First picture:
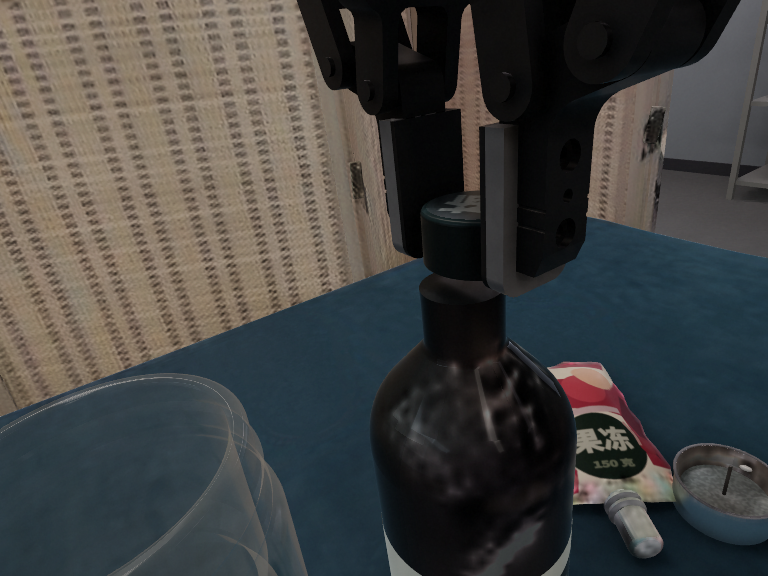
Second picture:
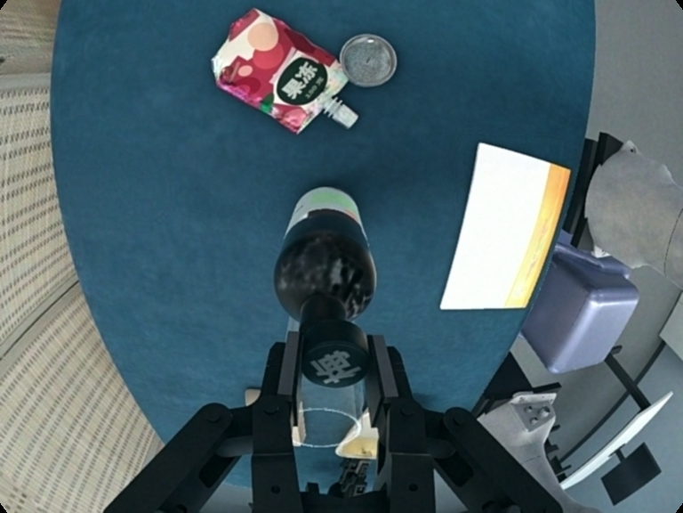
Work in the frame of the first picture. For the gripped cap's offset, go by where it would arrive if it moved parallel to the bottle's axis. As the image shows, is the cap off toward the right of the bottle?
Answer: Yes
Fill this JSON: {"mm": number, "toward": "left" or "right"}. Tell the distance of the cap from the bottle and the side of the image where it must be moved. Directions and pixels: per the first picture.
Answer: {"mm": 5.1, "toward": "left"}
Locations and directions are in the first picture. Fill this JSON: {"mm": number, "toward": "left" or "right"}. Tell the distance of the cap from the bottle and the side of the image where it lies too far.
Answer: {"mm": 5.1, "toward": "right"}
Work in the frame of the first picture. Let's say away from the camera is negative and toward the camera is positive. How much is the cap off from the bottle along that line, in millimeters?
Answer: +2.4 mm
